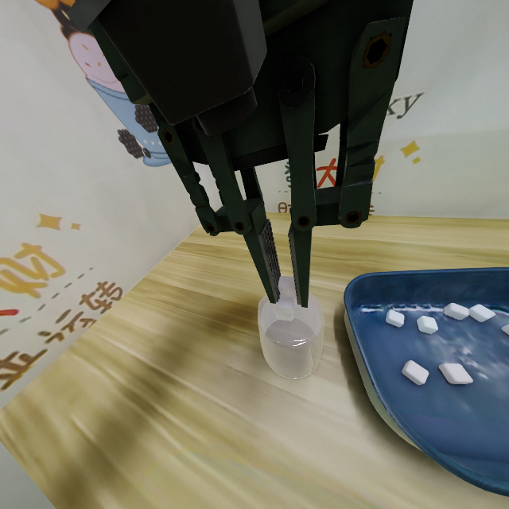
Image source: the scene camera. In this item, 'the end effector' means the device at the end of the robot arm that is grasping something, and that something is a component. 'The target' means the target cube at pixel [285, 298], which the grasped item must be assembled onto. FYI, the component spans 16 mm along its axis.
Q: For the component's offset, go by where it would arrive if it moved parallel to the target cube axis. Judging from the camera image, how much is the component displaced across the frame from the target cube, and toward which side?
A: 5 mm toward the right
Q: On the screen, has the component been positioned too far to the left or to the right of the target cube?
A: It has been positioned too far to the right.
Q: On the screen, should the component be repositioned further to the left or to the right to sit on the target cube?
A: It should be repositioned further to the left.
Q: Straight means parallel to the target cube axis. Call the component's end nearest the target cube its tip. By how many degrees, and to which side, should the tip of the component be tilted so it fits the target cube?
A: 7° to the left
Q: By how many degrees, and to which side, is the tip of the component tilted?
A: 7° to the right
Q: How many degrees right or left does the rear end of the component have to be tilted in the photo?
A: 7° right.
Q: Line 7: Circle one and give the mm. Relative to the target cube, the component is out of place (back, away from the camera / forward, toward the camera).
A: Back, away from the camera, 5 mm
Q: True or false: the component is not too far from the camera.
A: False
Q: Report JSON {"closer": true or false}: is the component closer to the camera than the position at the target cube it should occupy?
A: {"closer": false}
